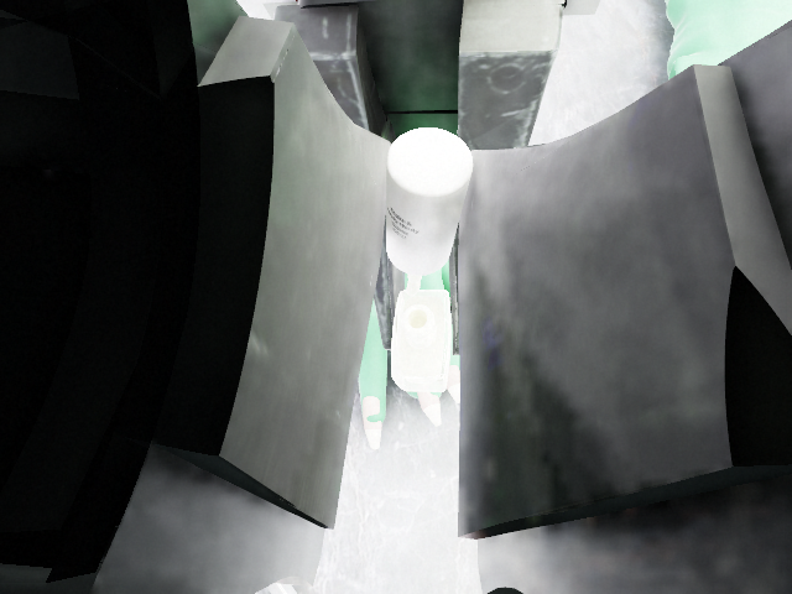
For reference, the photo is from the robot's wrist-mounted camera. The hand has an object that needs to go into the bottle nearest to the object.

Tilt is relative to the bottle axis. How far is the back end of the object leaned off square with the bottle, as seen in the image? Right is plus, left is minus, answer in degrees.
7°
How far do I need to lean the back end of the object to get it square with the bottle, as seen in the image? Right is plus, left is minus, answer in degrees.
-7°
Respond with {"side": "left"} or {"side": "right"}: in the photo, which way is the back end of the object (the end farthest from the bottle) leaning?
{"side": "right"}
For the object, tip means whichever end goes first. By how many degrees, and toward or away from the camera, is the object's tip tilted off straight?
2 degrees, away from the camera.
